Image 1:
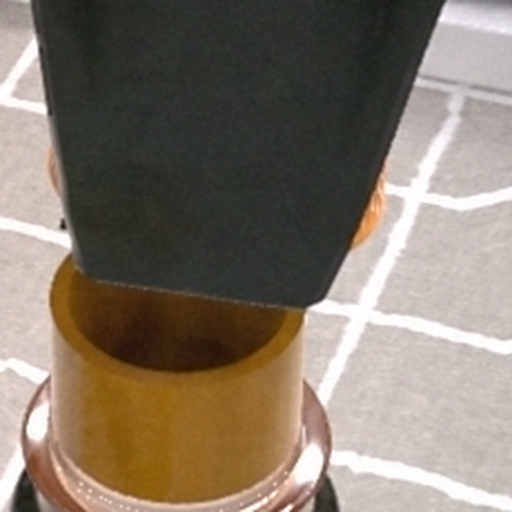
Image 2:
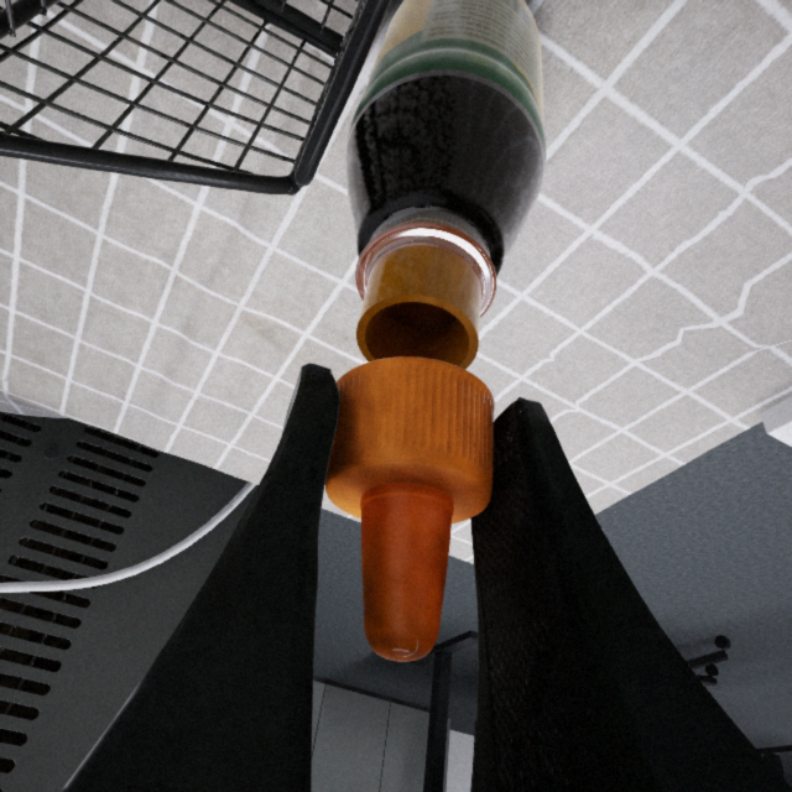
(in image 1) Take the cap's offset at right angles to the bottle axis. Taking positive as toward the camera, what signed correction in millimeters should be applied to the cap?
+1.3 mm

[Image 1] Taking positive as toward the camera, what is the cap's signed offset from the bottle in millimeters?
-1.3 mm

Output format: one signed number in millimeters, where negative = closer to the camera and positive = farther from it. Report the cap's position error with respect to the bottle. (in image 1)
1.3

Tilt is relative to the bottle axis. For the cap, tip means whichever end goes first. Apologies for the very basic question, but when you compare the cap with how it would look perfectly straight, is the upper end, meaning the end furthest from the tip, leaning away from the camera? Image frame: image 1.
Yes

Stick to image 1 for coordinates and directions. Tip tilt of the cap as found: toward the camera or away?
As found, the tip is tilted 5° toward the camera.

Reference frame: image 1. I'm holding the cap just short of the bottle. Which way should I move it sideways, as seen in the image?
Left.

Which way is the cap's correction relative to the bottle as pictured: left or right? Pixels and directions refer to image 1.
Left

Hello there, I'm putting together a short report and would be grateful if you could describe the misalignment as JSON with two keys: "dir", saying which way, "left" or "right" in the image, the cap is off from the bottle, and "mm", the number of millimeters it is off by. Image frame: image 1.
{"dir": "right", "mm": 3.3}

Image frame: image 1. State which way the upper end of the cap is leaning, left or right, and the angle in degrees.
Right, 6 degrees
